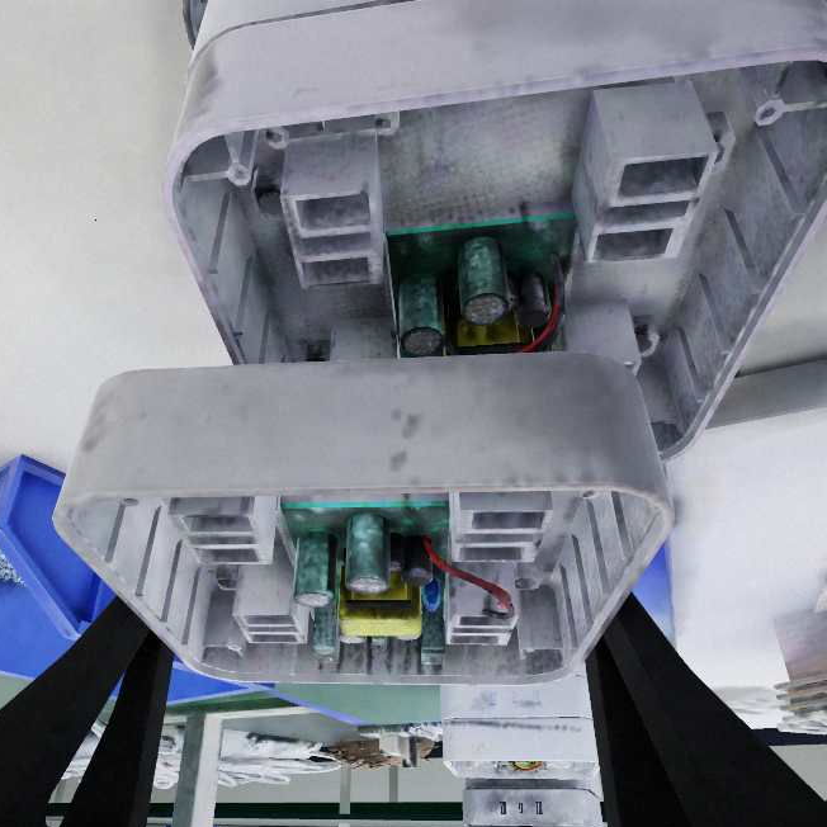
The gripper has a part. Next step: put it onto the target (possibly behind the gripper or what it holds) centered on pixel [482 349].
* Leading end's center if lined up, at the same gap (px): (489, 420)
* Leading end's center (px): (368, 509)
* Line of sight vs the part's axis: 60°

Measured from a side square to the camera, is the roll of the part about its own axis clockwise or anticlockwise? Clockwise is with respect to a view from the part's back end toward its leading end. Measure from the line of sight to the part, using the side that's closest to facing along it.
Anticlockwise
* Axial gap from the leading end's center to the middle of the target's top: 15.7 mm
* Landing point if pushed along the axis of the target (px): (369, 448)
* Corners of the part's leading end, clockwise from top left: (64, 369), (661, 344), (555, 595), (215, 595)

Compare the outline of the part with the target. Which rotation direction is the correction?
Counterclockwise

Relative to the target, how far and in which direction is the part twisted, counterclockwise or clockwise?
It's twisted 3° clockwise.
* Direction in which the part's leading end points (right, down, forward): [0.04, -0.85, 0.53]

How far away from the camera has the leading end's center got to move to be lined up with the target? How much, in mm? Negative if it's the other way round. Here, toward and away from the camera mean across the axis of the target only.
-31.6

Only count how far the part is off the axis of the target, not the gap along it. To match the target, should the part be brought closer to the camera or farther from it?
Closer

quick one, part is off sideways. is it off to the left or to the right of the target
to the left

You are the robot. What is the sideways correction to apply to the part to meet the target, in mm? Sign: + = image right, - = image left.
+23.0 mm

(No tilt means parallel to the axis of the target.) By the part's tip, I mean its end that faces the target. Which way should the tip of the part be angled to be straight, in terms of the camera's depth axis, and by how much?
Toward the camera, 3°

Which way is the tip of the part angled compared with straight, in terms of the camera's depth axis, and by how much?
Away from the camera, 3°
